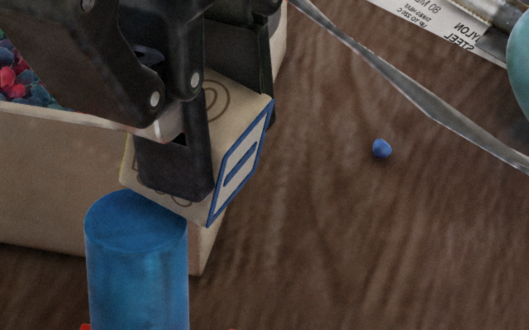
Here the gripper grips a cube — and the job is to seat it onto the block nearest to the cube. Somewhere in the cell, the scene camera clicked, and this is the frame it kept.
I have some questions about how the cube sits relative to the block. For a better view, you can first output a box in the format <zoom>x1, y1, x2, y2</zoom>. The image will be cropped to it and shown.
<zoom>0, 0, 330, 330</zoom>
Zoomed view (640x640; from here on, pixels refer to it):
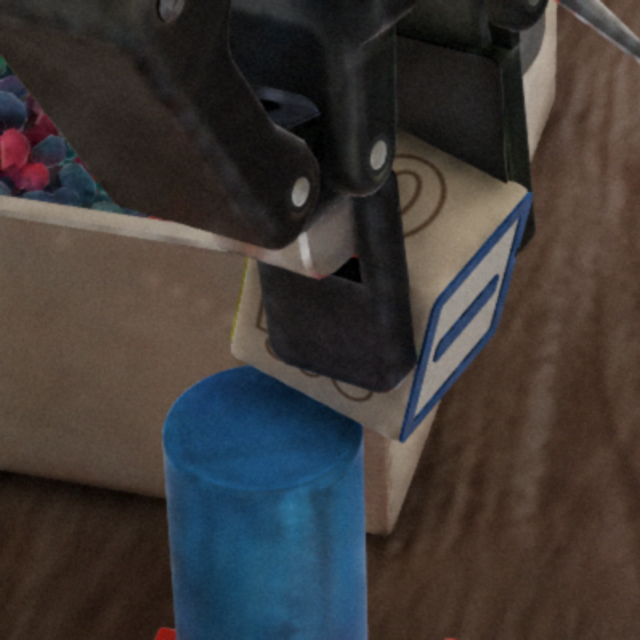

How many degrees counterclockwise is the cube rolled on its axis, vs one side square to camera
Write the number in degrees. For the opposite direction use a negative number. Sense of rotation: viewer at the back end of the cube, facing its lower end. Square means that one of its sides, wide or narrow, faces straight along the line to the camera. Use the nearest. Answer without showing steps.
-25

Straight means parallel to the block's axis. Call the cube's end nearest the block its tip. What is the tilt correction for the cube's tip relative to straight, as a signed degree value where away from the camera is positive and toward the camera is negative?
-5°

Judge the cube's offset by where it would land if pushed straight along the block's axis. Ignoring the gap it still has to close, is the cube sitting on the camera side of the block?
No

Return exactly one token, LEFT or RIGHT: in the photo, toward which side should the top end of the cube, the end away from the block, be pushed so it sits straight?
LEFT

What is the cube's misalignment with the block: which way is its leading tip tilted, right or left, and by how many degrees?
Left, 7 degrees

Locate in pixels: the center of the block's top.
(262, 426)

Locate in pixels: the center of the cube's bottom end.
(362, 343)

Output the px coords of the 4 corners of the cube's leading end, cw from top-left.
(326, 242), (501, 332), (399, 448), (220, 353)

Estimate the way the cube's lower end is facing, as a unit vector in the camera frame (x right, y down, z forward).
[-0.14, 0.69, 0.71]

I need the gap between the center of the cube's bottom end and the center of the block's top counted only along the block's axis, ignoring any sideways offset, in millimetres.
5.3

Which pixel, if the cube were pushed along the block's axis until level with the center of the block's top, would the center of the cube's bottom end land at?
(362, 369)

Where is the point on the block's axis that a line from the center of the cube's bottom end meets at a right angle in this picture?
(261, 399)
